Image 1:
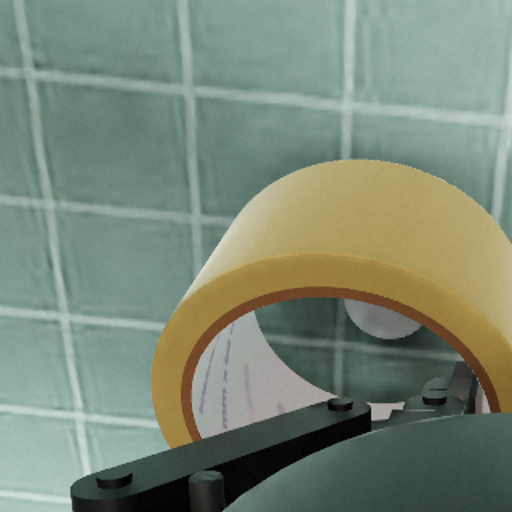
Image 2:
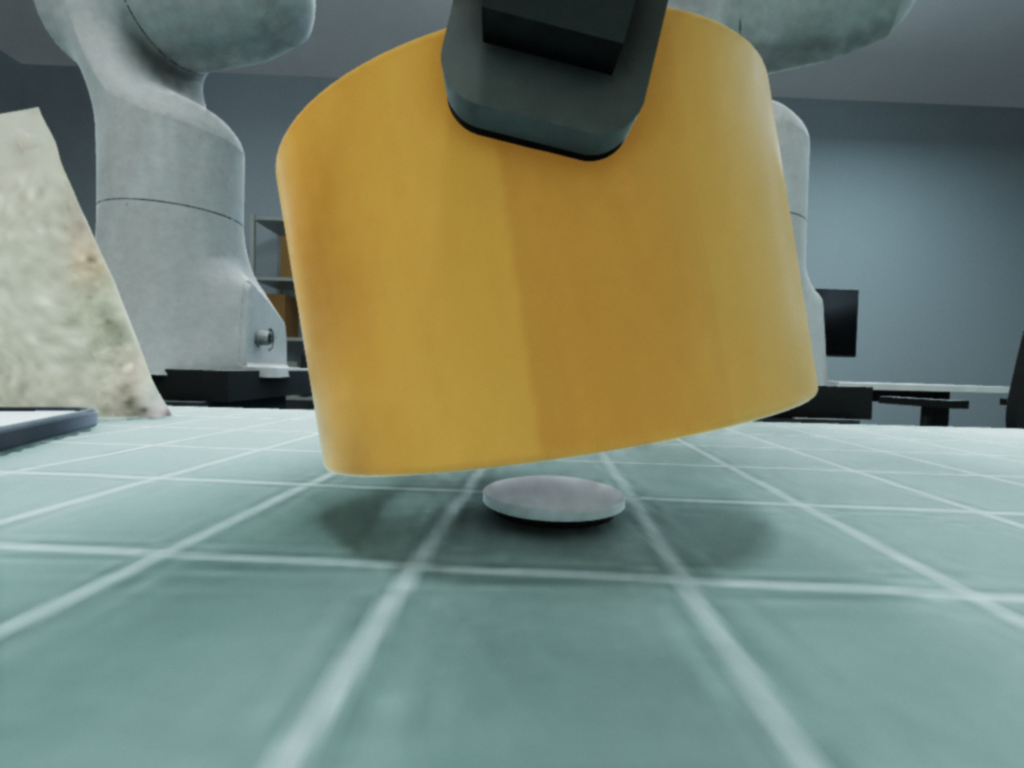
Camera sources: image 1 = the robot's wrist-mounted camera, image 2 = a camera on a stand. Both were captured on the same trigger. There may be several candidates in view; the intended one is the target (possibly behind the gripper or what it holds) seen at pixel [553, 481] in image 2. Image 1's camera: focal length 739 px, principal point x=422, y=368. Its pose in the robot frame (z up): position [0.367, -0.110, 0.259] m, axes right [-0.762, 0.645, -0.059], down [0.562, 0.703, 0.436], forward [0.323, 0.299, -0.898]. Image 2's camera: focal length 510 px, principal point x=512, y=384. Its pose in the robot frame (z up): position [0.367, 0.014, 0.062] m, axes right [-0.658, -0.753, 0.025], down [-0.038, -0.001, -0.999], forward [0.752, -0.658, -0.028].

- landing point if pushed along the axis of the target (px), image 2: x=559, y=478
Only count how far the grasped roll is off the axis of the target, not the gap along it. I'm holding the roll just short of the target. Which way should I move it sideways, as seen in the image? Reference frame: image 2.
Left.
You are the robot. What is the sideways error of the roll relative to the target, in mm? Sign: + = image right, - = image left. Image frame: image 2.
+1.2 mm
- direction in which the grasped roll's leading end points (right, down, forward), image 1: [0.09, -0.59, 0.80]
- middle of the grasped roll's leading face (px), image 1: x=371, y=309
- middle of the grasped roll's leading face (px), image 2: x=560, y=423
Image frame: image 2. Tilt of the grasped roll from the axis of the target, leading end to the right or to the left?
right
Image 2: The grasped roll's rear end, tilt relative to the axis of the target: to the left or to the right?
left
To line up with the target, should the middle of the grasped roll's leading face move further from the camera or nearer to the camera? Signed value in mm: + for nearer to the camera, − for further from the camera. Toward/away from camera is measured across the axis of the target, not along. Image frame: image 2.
3.7
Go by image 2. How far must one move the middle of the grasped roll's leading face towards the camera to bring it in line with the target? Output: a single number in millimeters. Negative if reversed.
3.7
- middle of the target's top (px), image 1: x=387, y=300
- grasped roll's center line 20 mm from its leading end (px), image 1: x=361, y=346
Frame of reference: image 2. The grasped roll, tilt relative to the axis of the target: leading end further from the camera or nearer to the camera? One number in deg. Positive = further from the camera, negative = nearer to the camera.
0
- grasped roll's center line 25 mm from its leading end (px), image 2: x=541, y=306
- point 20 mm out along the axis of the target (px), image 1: x=380, y=324
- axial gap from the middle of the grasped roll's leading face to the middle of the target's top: 11.5 mm
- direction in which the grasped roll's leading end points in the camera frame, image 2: [0.16, 0.99, 0.00]
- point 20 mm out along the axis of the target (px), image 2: x=555, y=383
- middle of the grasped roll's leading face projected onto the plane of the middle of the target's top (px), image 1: x=375, y=295
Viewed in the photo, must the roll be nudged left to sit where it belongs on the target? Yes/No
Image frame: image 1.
No
